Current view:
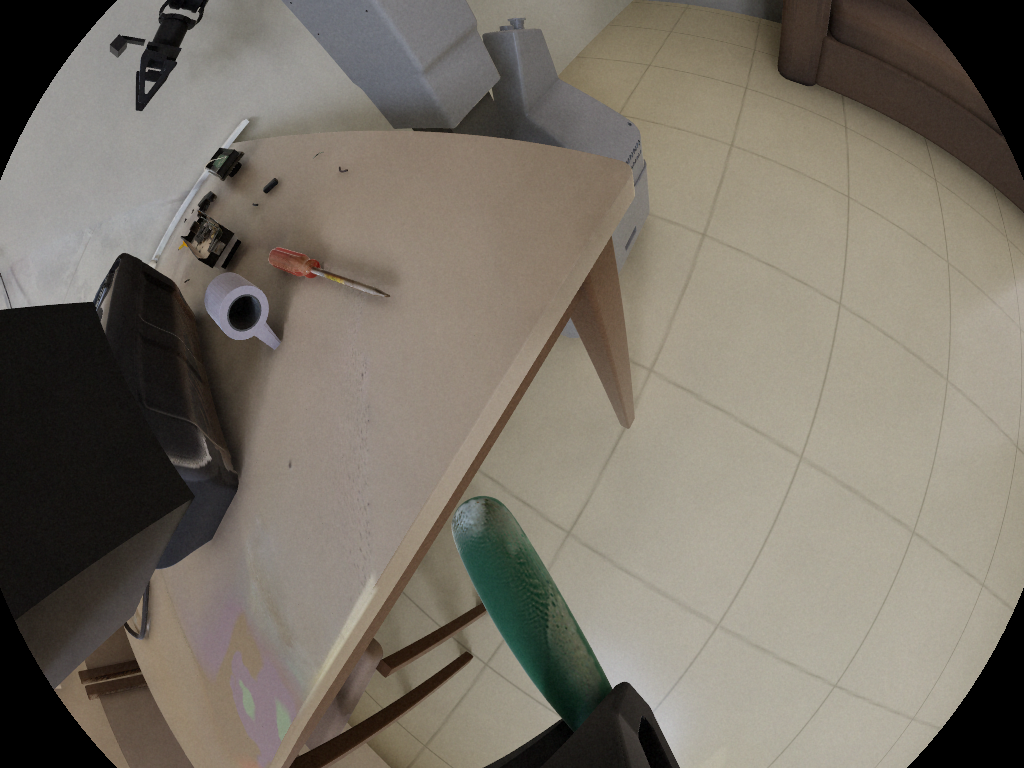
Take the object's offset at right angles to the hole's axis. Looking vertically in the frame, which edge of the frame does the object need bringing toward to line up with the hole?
The bottom edge
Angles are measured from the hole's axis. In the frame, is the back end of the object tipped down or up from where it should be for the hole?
down
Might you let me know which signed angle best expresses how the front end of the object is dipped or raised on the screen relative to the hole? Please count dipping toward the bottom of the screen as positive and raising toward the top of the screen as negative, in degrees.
-6.1°
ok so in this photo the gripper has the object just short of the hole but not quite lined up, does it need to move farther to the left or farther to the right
farther to the right
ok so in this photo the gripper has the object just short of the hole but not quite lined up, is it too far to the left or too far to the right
too far to the left
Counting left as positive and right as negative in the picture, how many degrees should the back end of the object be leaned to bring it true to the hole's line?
-26.0°
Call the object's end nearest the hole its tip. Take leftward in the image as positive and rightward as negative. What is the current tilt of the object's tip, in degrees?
-26.0°
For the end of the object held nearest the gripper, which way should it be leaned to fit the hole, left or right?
right
